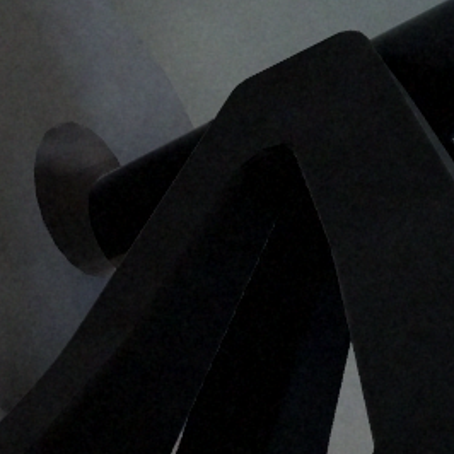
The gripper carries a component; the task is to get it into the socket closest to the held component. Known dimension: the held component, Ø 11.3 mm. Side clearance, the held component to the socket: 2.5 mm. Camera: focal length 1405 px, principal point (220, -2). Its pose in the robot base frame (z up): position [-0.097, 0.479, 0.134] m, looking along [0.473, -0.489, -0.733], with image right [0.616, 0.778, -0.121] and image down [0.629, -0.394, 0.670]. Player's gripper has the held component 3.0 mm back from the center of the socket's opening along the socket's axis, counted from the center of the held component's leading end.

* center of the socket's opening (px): (87, 198)
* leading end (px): (125, 227)
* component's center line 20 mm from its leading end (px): (288, 148)
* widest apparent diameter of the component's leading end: 113 px
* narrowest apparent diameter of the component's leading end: 60 px
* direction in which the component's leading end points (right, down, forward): [-0.79, 0.44, 0.42]
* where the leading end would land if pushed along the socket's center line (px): (101, 236)
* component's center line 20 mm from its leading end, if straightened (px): (294, 170)

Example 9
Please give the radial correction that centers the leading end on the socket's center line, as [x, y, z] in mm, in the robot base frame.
[-3.3, 0.3, -2.5]

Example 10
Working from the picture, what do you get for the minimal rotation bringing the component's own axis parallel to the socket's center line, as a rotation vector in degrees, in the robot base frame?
[5, 0, -4]

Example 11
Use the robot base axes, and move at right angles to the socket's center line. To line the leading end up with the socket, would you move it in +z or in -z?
-z

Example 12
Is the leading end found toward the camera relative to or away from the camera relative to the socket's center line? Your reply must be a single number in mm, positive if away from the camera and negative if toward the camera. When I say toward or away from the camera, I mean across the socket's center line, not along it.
0.4
